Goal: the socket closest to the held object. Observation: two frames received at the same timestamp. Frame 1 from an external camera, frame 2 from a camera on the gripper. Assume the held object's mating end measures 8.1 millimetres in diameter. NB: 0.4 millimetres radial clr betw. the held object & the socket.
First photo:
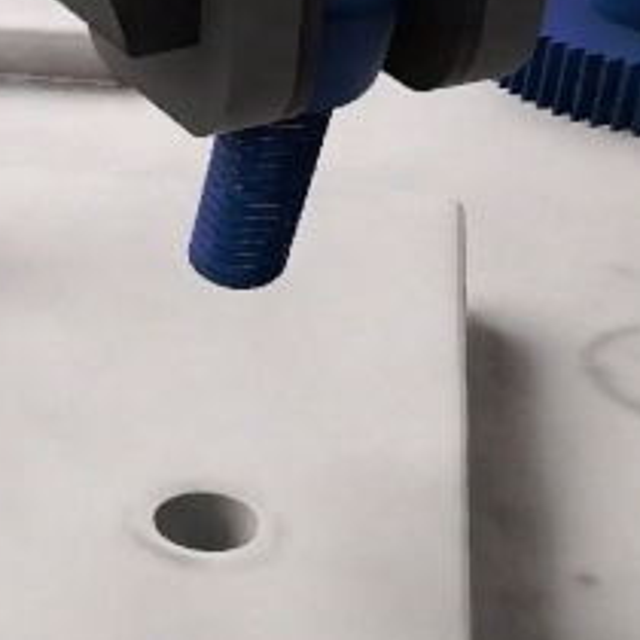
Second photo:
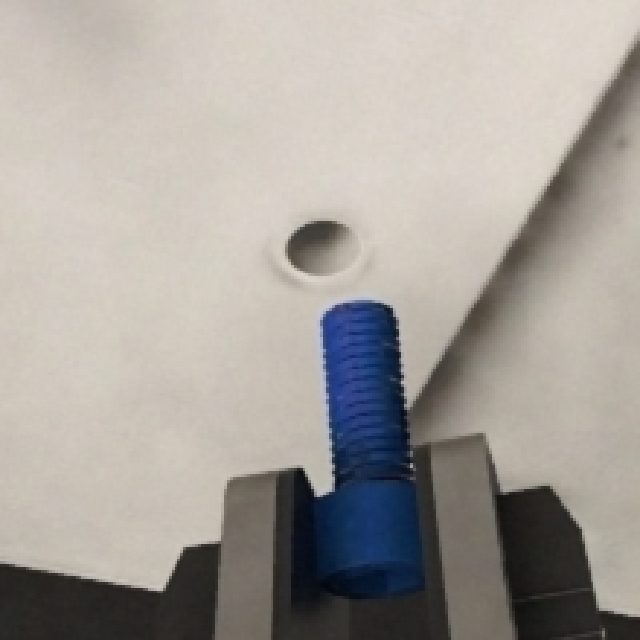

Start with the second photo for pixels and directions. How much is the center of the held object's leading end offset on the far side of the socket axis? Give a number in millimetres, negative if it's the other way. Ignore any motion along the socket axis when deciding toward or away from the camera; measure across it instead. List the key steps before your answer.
The second photo: leading end at [358, 317], socket at [323, 250]
The first photo: leading end at [235, 259], socket at [207, 520]
Let g be the gap along the axis, d the offset away from the second photo's camera, and s the offset to the right in the second photo
s ≈ 3.5 mm
In the second photo it looks 7.4 mm out along the axis: 0.67 g + 0.74 d - 0.01 s = 7.4
In the first photo it looks 21.7 mm out along the axis: 0.83 g - 0.52 d + 0.2 s = 21.7
Solving: g = 20.2 mm, d = -8.2 mm
Final answer: -8.2
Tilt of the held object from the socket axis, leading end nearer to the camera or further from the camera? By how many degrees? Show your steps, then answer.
If it were straight, the held object would be seen about 45° from end-on
It's seen about 64° from end-on
Its back end leans 64 - 45 = 19° further from the camera, so its leading end points nearer to the camera
Final answer: 19° nearer
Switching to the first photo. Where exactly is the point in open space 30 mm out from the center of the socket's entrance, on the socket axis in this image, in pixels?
[238, 190]
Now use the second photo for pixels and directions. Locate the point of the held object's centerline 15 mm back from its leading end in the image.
[371, 452]
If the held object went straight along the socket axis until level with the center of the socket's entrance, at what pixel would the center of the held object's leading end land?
[348, 196]
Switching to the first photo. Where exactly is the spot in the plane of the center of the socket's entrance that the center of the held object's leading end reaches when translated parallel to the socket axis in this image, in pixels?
[216, 465]
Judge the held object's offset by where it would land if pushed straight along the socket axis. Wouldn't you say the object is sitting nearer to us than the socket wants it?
No
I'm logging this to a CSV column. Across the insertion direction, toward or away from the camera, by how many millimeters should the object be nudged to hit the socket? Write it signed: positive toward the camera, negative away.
8.9
